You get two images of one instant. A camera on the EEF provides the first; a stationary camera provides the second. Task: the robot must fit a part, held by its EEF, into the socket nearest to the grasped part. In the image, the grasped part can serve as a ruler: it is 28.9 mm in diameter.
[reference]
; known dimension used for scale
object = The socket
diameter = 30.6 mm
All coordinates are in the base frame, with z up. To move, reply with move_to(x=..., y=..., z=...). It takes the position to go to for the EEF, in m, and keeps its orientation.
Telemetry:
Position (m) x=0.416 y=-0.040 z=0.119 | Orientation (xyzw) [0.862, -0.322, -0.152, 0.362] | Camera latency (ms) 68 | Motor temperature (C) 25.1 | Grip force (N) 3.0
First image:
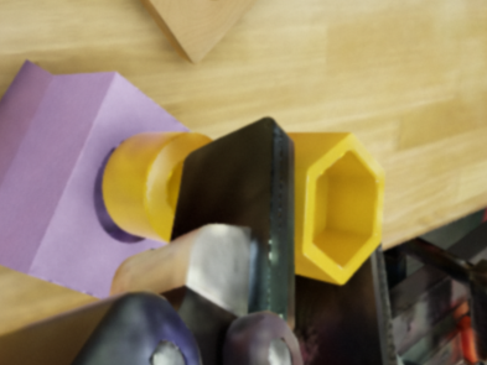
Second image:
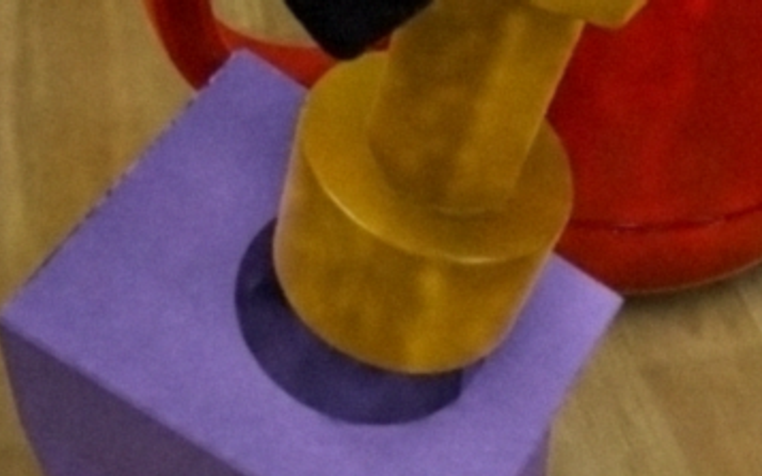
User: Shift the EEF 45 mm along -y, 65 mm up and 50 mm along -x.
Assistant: move_to(x=0.366, y=-0.085, z=0.184)
